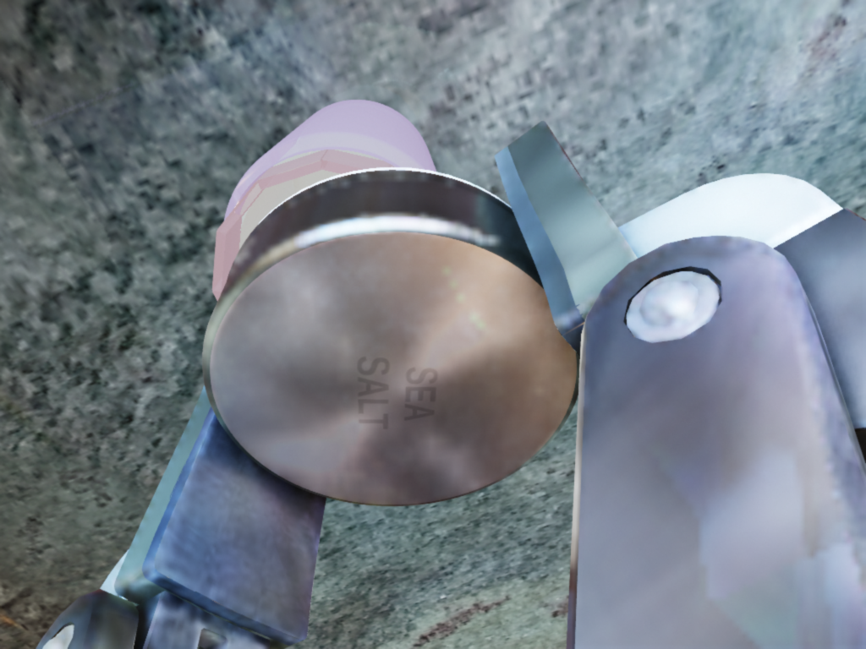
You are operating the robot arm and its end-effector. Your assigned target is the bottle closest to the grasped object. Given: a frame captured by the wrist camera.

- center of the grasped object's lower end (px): x=396, y=323
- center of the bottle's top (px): x=334, y=283
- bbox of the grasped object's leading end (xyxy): [229, 165, 559, 436]
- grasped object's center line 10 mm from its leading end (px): x=397, y=372
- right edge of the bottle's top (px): x=452, y=297
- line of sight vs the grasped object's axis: 36°
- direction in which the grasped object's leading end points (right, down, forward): [-0.05, -0.59, 0.80]
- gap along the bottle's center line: 15.4 mm
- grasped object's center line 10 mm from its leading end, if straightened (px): x=397, y=359
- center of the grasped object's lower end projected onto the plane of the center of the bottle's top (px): x=396, y=282

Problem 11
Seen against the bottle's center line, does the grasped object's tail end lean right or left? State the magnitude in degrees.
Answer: 1° right

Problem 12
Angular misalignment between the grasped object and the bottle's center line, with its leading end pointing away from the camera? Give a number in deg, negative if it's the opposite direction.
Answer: -11

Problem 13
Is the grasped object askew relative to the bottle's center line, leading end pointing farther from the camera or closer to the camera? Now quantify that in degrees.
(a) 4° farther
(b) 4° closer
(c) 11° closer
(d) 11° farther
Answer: c
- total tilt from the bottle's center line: 11°
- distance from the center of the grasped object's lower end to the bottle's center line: 9.8 mm
